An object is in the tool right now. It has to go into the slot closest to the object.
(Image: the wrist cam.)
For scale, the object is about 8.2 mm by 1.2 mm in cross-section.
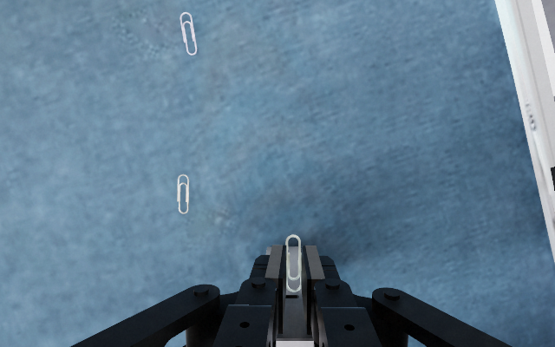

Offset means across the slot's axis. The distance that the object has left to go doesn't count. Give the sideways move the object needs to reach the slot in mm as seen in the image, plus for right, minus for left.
-3.3 mm
